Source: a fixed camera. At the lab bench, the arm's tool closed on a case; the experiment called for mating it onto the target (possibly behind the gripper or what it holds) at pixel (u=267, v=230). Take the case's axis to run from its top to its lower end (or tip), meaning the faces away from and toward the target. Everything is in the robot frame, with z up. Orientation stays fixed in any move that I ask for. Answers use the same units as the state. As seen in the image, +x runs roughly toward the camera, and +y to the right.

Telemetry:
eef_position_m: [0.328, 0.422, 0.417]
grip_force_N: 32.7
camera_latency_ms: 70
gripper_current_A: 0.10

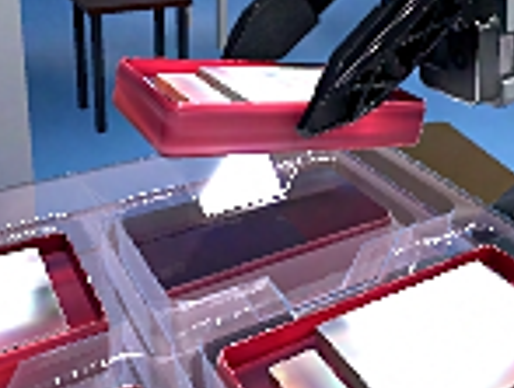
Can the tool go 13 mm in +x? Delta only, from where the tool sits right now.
[0.013, 0.000, 0.000]
